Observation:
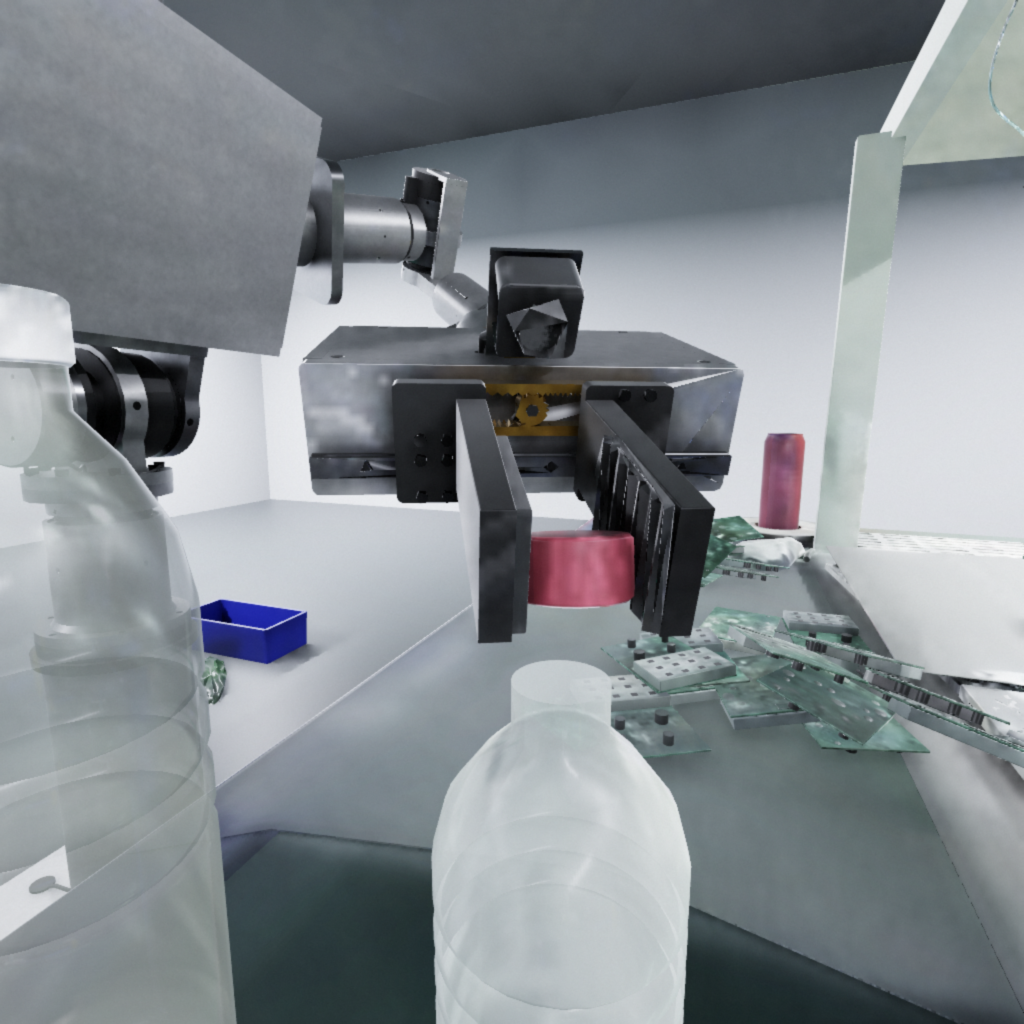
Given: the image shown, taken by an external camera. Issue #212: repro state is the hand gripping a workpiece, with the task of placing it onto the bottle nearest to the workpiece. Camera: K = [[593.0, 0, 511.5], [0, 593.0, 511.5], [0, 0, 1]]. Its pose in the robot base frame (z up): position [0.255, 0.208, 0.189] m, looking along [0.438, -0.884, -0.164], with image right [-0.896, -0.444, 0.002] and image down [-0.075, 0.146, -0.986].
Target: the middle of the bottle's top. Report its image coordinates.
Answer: [560, 680]
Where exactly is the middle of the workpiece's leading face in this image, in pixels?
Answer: [574, 598]
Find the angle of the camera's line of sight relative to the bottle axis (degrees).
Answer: 65
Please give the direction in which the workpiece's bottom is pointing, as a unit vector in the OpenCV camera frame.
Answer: [0.02, 1.00, 0.03]
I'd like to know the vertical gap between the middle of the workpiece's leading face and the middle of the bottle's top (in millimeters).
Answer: 18
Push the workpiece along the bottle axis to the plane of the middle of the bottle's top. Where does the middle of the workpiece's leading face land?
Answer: [573, 678]
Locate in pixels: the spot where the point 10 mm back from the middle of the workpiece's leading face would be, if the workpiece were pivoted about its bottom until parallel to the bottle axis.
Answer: [575, 553]
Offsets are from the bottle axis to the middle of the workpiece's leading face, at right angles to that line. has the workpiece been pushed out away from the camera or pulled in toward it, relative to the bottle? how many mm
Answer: pushed out away from the camera, 1 mm
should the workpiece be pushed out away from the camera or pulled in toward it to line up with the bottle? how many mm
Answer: pulled in toward the camera, 1 mm
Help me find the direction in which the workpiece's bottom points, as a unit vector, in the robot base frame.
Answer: [-0.08, 0.12, -0.99]
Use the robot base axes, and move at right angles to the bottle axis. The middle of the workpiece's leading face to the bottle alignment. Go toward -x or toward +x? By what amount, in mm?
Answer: 2 mm +x
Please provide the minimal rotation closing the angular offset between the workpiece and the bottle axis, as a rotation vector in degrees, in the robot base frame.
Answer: [-7, -5, 0]
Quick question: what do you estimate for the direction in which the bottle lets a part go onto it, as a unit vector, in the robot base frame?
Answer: [0.00, 0.00, -1.00]
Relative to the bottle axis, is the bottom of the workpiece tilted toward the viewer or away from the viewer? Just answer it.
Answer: Toward
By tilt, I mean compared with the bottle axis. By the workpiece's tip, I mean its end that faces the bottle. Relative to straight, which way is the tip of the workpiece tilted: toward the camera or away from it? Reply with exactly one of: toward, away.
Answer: toward
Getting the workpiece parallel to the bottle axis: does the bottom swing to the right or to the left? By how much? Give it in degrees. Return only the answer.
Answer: 2° left
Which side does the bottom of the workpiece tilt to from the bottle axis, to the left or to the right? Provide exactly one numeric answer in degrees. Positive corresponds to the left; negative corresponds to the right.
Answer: -2
